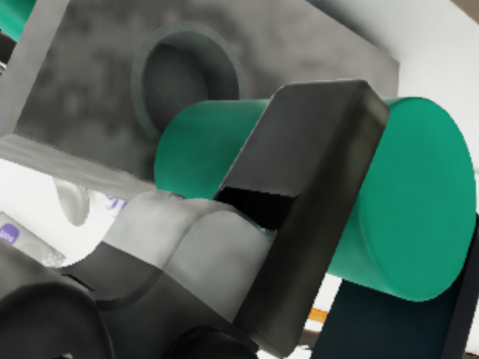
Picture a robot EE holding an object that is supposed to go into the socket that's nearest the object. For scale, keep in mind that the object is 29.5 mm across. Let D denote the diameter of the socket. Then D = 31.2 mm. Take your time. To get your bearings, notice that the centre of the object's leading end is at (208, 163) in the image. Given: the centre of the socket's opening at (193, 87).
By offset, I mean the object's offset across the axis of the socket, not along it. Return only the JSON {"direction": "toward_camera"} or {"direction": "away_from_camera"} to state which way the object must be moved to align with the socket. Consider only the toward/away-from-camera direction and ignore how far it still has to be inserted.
{"direction": "away_from_camera"}

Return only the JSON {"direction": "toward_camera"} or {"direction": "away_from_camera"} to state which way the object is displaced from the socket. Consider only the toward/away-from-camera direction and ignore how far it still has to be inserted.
{"direction": "toward_camera"}

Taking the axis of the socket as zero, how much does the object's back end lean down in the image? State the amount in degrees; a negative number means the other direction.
7.3

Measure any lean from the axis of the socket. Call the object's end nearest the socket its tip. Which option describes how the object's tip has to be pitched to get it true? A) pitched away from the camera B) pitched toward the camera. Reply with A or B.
B

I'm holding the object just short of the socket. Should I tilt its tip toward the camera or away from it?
Toward the camera.
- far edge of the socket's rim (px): (238, 81)
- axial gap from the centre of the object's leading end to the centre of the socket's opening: 10 mm
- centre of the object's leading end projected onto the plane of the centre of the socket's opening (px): (186, 166)
